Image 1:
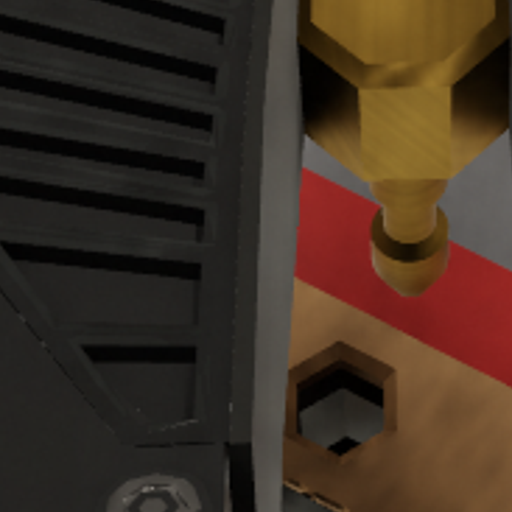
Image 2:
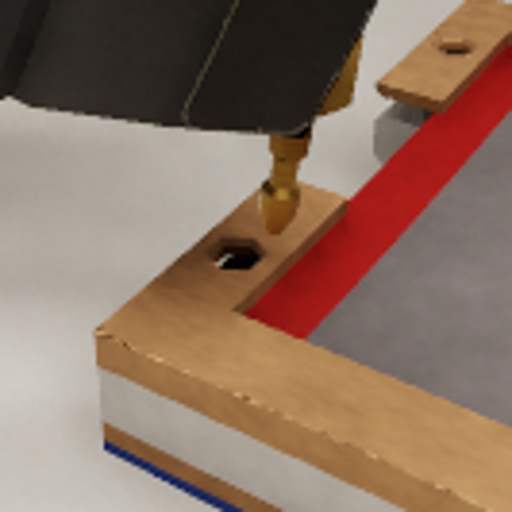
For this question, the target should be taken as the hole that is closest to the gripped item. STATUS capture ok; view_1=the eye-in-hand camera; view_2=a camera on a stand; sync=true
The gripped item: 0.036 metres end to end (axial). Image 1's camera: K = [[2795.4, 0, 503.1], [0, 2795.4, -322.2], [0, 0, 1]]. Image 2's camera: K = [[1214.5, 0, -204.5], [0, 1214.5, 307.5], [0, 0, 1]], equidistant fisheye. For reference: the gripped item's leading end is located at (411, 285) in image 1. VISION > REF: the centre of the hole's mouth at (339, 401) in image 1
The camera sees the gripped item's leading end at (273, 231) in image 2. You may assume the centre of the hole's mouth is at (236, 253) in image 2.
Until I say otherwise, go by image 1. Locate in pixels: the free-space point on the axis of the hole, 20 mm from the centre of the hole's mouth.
(330, 298)
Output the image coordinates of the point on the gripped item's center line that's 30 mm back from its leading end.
(404, 48)
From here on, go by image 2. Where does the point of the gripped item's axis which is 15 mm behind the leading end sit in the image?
(288, 145)
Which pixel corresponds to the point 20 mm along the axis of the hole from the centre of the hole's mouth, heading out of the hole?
(233, 143)
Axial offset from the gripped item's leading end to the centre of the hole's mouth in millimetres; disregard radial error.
8 mm
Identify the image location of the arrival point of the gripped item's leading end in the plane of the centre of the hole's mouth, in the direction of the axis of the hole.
(273, 276)
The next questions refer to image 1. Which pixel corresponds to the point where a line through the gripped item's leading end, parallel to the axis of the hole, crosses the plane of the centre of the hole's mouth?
(412, 327)
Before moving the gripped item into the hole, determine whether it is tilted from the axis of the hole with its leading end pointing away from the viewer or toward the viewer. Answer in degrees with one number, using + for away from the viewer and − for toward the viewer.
-9
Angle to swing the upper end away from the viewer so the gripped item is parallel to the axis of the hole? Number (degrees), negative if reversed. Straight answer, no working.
-9
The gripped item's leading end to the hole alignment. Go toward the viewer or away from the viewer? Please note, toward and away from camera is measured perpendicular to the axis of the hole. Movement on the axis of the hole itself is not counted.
toward
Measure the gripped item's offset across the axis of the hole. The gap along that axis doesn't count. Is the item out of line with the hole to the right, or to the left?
right
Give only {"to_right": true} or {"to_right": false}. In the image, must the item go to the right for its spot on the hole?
{"to_right": false}
